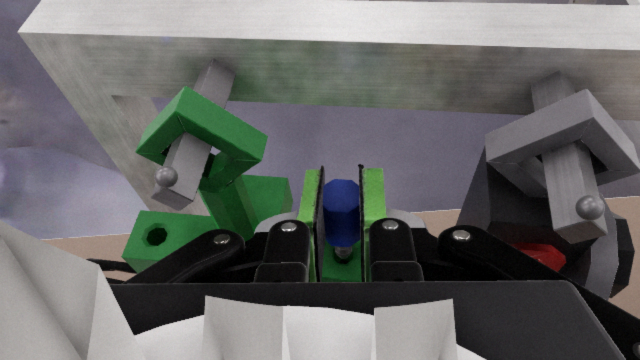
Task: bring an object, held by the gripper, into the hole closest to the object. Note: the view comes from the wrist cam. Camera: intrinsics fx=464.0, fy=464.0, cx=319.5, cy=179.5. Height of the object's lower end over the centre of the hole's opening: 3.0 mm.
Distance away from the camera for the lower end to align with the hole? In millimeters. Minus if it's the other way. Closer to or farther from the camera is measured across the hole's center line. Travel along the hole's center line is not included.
+3

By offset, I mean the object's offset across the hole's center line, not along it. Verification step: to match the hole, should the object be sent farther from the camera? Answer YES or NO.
YES

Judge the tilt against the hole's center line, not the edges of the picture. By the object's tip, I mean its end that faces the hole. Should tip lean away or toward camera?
away

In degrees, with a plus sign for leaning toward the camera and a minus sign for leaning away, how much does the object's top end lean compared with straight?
-8.9°

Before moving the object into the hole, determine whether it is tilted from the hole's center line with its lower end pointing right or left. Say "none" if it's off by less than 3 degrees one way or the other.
none

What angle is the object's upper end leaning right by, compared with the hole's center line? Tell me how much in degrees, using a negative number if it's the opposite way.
+1.0

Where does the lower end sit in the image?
[343, 255]

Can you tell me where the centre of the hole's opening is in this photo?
[342, 252]

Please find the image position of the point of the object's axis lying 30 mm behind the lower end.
[341, 209]

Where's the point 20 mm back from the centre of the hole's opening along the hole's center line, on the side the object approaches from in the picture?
[341, 229]

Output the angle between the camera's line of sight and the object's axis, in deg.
34.0 degrees

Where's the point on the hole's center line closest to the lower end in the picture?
[342, 249]

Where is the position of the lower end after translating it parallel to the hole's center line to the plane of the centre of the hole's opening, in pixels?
[343, 258]
